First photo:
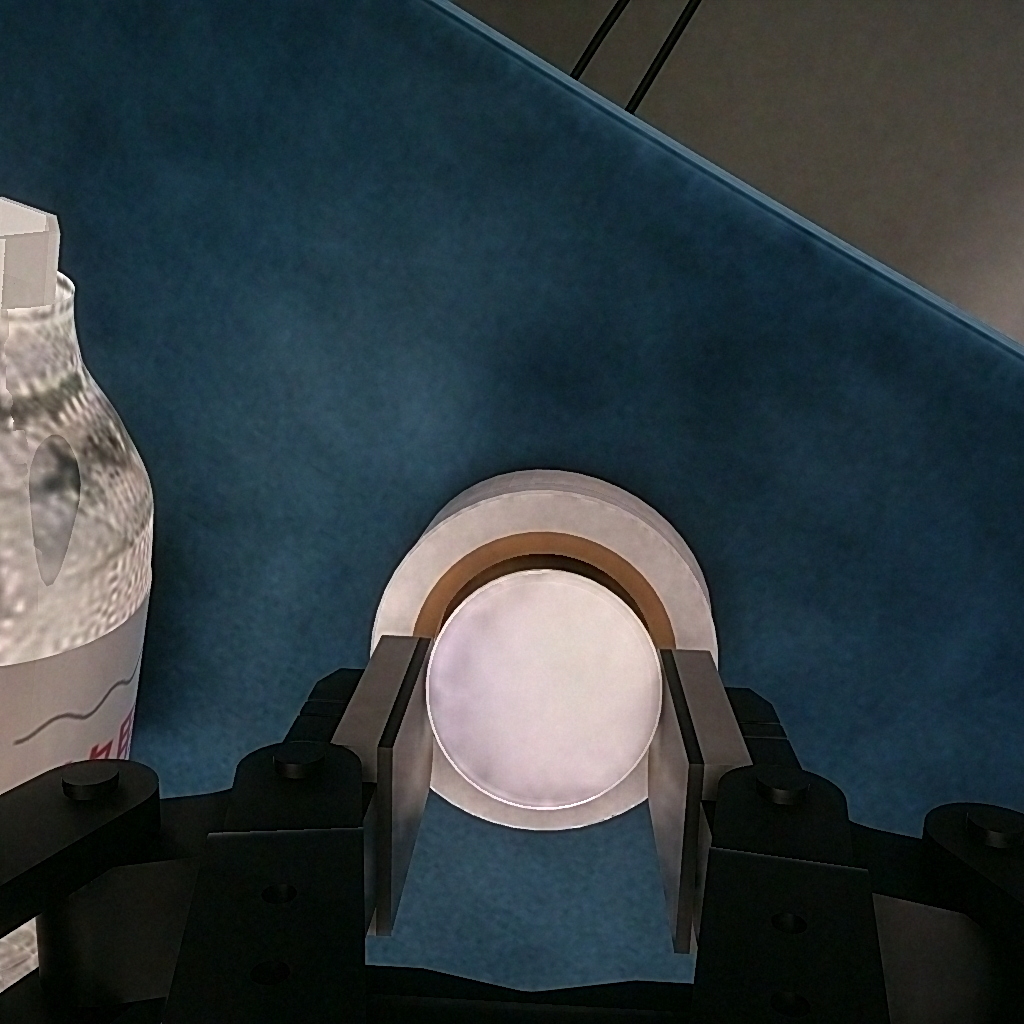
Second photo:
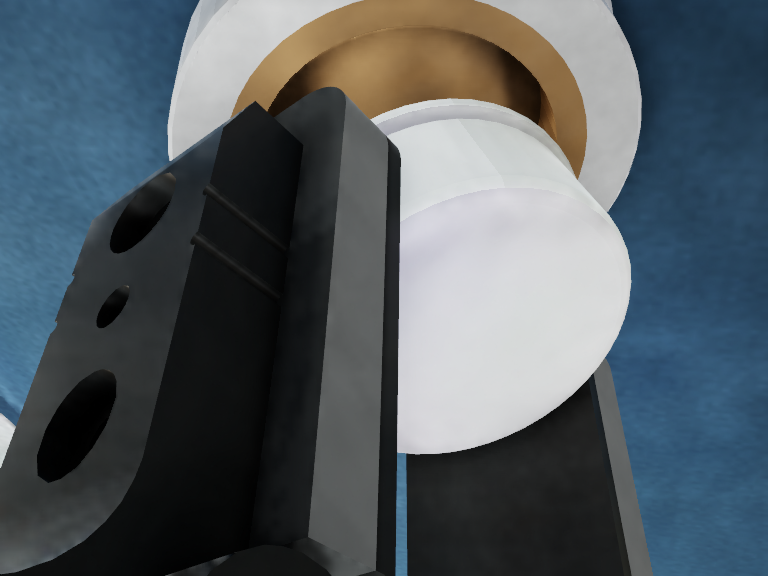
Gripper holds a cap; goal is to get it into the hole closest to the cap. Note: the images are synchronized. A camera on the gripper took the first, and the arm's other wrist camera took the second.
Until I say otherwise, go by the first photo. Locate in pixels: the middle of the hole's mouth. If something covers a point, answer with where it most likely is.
[542, 664]

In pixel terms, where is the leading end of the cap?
[542, 684]

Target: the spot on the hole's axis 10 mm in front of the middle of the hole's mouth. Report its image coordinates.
[541, 681]

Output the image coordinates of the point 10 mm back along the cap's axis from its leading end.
[543, 686]

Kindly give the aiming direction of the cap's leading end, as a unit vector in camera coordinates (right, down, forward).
[0.02, 0.12, 0.99]

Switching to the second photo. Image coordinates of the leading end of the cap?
[427, 248]

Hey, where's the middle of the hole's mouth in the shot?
[407, 166]

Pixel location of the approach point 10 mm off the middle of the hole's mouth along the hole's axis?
[416, 225]

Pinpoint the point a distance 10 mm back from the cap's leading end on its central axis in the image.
[462, 309]

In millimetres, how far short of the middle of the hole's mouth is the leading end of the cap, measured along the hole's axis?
14 mm

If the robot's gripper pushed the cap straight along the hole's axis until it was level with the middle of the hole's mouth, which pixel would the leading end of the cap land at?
[414, 165]

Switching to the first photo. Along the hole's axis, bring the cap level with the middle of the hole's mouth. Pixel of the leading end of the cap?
[545, 660]

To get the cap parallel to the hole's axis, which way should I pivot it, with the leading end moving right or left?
Right

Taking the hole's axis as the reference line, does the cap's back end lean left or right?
Right

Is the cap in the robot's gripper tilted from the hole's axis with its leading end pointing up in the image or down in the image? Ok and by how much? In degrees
13° down

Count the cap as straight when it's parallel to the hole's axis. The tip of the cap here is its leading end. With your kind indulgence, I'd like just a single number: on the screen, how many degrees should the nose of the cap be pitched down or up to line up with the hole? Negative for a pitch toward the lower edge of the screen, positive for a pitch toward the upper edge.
+13°

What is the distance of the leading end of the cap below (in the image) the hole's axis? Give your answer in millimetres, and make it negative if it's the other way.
-1

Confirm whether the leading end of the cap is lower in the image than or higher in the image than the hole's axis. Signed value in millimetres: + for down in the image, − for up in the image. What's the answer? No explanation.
-1

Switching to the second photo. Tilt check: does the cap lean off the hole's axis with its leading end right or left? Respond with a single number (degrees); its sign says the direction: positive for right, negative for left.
-12

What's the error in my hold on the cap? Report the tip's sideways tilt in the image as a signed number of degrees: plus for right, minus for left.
-12°
